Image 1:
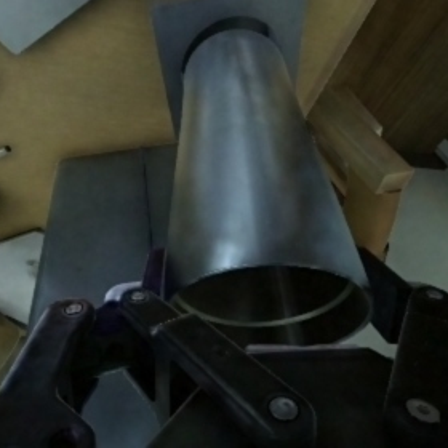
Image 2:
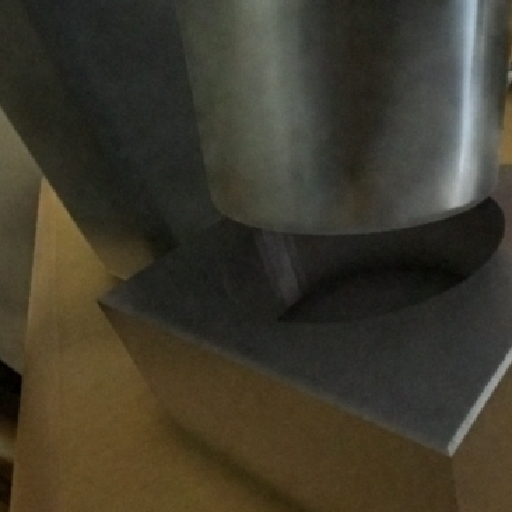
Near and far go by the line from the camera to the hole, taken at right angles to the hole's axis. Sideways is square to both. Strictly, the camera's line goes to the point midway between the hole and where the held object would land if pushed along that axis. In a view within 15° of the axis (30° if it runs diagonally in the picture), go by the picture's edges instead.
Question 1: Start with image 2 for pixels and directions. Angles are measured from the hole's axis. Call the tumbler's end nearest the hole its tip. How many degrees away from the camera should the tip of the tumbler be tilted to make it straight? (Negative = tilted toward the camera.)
5°

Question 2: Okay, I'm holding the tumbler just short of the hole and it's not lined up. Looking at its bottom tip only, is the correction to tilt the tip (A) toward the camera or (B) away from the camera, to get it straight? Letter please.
B

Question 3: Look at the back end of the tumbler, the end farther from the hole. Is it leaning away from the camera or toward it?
Away

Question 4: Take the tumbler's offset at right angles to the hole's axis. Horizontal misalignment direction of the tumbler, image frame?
right

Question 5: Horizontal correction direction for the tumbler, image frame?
left

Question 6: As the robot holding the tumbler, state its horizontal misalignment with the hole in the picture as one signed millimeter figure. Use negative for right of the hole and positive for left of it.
-1.6 mm

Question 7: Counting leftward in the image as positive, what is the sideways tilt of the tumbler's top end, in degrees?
-10°
